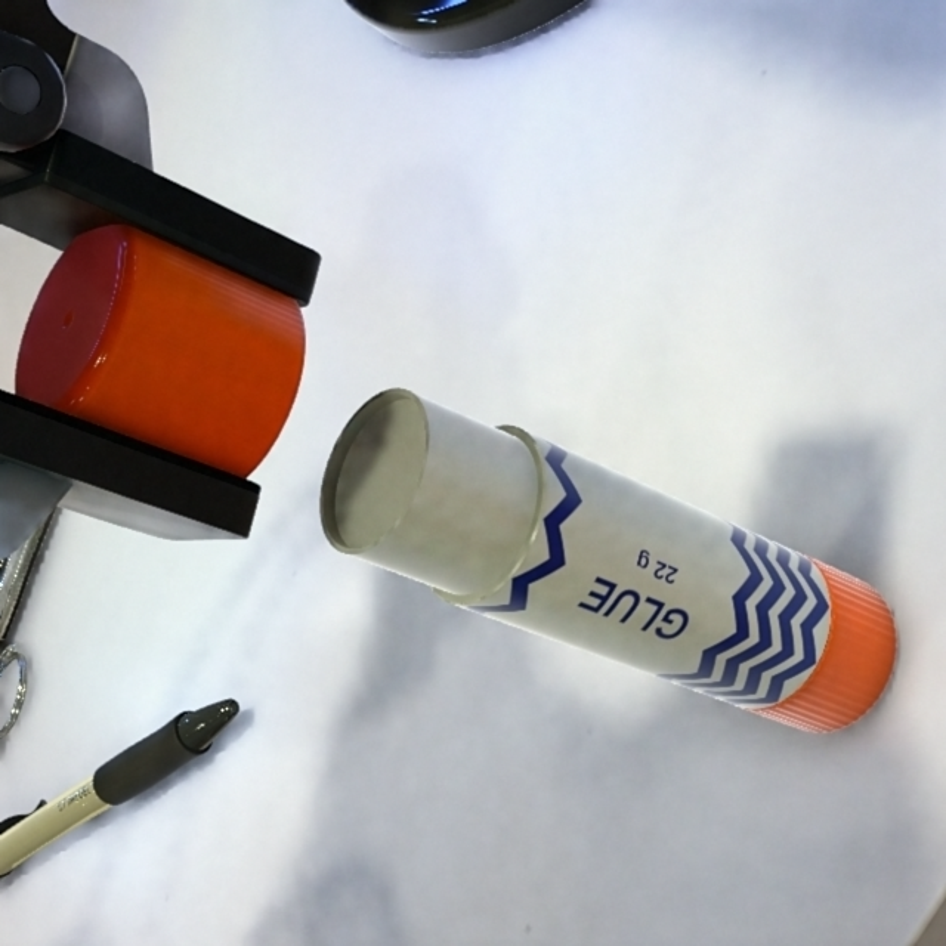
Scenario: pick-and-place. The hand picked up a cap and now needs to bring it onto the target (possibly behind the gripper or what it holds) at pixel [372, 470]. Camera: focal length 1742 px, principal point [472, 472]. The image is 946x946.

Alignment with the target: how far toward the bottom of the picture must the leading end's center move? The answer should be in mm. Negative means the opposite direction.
+3.0
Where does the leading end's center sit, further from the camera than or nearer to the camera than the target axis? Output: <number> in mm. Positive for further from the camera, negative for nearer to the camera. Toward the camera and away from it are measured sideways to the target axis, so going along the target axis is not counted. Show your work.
Leading end at [242, 392], target at [372, 470]
Gap along the axis ≈ 24.1 mm
Pushed straight on, it lands at [393, 454]
Its miss has a component of 13.5 px nearer to the camera
Scale that way ≈ 4.08 px/mm
Offset = 13.5 / 4.08 = 3.3 mm
=> -3.3
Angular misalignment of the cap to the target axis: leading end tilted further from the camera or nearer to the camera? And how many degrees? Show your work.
If it were straight, the cap would be seen about 62° from end-on
It's seen about 63° from end-on
Its back end leans 63 - 62 = 1° further from the camera, so its leading end points nearer to the camera
=> Nearer, 1°
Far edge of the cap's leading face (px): [197, 375]
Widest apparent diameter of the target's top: 173 px
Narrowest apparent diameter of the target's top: 94 px
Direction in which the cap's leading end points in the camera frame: [0.75, 0.32, 0.58]
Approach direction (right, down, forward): [0.75, 0.31, 0.58]
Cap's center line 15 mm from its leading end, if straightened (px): [138, 349]
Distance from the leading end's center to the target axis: 4.4 mm
